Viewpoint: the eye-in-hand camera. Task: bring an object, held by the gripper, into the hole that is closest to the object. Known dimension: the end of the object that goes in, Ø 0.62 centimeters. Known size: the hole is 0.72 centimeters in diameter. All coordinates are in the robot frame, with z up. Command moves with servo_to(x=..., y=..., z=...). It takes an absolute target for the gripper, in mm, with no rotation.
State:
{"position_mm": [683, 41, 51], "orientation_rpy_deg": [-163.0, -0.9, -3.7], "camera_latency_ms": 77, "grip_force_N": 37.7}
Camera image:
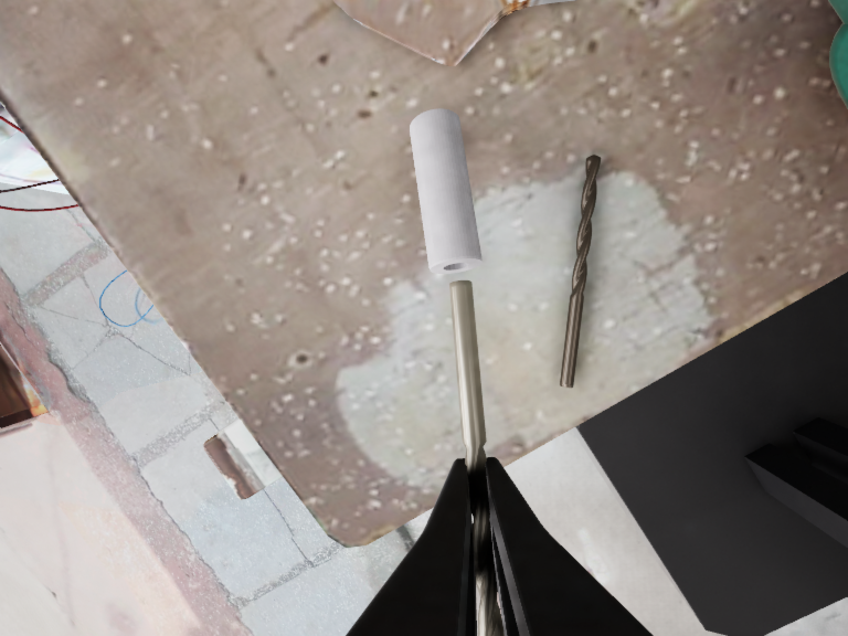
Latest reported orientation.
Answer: [-163.0, -0.9, -3.7]
